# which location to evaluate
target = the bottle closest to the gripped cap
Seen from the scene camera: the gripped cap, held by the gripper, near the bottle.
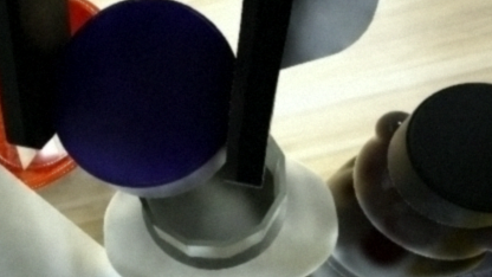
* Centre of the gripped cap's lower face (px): (155, 111)
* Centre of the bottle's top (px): (208, 173)
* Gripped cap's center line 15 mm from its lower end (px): (142, 92)
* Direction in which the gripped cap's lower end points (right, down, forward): [0.24, 0.13, 0.96]
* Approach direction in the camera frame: [0.19, 0.34, 0.92]
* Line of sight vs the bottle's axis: 20°
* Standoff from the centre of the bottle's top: 7.7 mm
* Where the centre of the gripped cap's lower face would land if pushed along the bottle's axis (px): (159, 125)
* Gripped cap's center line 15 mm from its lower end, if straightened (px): (145, 78)

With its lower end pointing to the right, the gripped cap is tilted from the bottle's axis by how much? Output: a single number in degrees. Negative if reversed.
5

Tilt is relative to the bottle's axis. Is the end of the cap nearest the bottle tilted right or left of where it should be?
right

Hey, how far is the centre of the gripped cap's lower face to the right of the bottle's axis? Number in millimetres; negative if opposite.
-9.2

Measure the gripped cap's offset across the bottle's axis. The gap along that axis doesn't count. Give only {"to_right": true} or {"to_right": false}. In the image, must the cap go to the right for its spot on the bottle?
{"to_right": true}

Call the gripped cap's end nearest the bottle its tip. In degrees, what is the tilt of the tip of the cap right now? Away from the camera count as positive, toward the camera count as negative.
+11°

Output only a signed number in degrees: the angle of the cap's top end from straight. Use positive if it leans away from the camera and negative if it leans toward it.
-11

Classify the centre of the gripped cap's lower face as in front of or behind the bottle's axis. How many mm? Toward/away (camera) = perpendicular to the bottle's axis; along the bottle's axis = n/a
Behind, 15.6 mm
